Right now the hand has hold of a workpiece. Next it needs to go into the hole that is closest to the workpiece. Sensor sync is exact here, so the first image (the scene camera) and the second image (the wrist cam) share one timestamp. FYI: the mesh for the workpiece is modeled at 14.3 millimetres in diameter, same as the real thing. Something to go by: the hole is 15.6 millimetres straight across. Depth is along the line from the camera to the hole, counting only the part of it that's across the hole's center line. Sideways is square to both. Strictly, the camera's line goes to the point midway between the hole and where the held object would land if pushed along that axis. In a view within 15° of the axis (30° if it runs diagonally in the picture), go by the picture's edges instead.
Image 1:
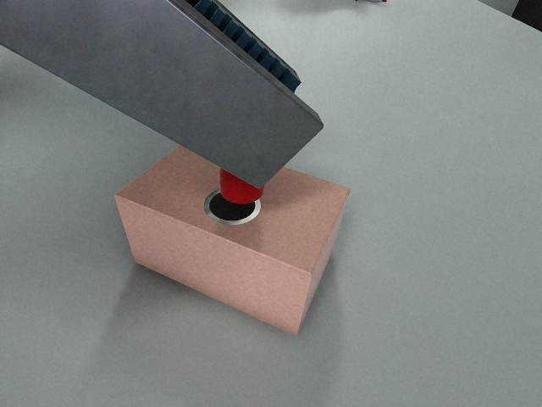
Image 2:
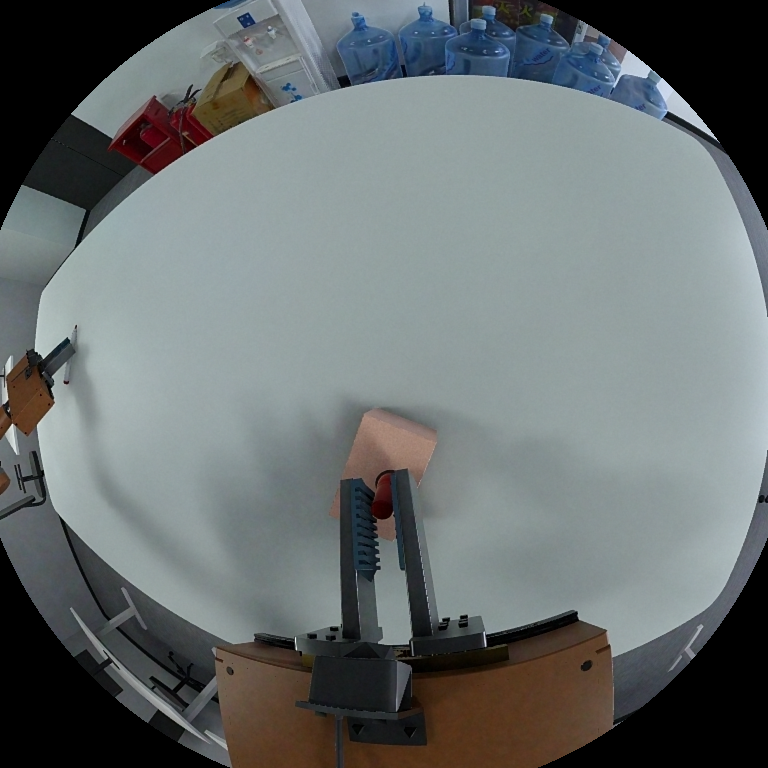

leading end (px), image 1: [242, 189]
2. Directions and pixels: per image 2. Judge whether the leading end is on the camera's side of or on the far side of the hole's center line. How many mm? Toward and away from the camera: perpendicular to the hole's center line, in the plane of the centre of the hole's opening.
camera's side, 3.6 mm
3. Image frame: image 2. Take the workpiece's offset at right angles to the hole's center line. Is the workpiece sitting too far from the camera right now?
No
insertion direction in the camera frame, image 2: [0.18, -0.02, 0.98]
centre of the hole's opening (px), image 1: [232, 204]
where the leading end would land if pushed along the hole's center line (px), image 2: [393, 479]
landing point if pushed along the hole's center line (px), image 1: [242, 207]
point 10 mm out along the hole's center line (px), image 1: [232, 181]
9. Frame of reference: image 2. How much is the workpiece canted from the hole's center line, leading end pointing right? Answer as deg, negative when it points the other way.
-1
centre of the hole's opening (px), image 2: [391, 485]
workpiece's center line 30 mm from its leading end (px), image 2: [382, 508]
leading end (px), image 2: [391, 484]
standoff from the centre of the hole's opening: 8.0 mm
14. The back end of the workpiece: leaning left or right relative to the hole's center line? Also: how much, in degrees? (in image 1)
left, 1°
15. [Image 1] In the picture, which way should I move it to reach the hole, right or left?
left
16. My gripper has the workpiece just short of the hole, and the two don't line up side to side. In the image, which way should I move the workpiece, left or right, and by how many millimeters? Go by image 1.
Left, 3.2 mm
